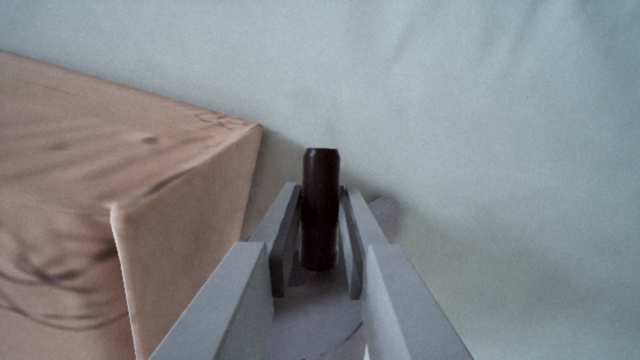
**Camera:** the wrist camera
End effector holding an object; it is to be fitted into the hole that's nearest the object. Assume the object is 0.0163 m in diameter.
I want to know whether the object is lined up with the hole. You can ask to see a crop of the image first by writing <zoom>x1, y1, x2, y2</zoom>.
<zoom>190, 70, 400, 280</zoom>
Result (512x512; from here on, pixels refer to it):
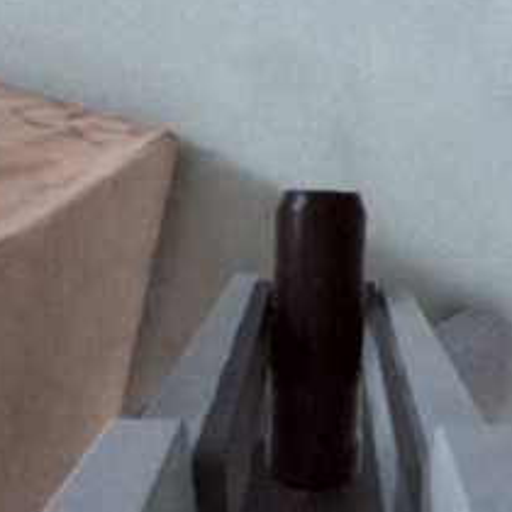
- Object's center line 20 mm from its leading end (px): (316, 353)

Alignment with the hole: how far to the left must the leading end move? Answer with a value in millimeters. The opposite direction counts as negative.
10.2
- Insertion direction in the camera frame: [-0.01, 0.92, 0.38]
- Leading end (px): (313, 462)

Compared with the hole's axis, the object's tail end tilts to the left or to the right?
Right

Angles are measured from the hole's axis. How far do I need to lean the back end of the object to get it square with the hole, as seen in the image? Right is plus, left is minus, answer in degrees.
-2°
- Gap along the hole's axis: 3.9 mm
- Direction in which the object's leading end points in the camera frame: [-0.03, 0.98, 0.18]

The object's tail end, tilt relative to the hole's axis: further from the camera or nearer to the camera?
Further

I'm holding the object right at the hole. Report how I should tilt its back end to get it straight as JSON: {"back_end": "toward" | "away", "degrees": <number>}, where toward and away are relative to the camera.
{"back_end": "toward", "degrees": 12}
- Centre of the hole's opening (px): (256, 479)
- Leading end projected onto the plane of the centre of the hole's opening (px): (313, 479)
